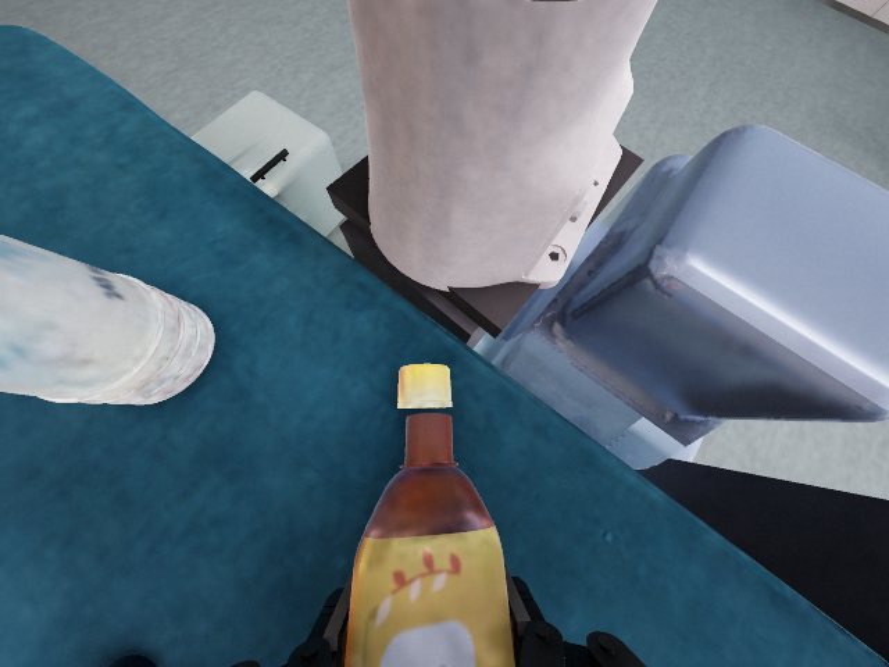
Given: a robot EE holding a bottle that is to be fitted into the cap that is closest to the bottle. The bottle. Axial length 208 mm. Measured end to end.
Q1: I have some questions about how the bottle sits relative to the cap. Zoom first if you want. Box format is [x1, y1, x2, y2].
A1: [300, 380, 570, 650]
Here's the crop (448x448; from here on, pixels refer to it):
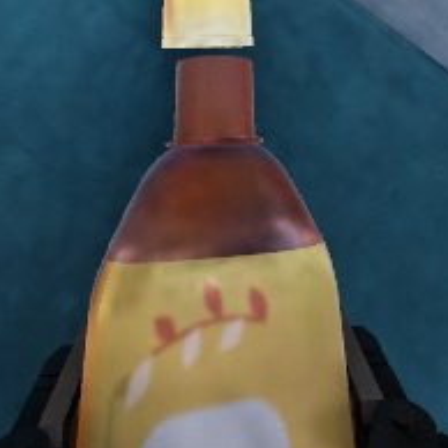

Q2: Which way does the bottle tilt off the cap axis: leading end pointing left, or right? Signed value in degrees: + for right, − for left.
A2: 0

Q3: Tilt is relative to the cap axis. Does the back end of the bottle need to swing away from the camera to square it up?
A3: Yes

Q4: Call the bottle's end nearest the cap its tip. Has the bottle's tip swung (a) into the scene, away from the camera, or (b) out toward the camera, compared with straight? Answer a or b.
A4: a
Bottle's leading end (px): (214, 62)
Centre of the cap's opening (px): (207, 46)
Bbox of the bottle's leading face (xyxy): [177, 55, 251, 68]
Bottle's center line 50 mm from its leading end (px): (217, 243)
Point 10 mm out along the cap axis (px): (208, 76)
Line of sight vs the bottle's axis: 80°
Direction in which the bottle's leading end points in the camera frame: [-0.04, -0.89, 0.45]
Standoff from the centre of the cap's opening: 5.2 mm
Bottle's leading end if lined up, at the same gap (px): (207, 62)
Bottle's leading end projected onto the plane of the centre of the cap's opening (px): (214, 46)
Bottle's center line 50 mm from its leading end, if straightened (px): (217, 233)
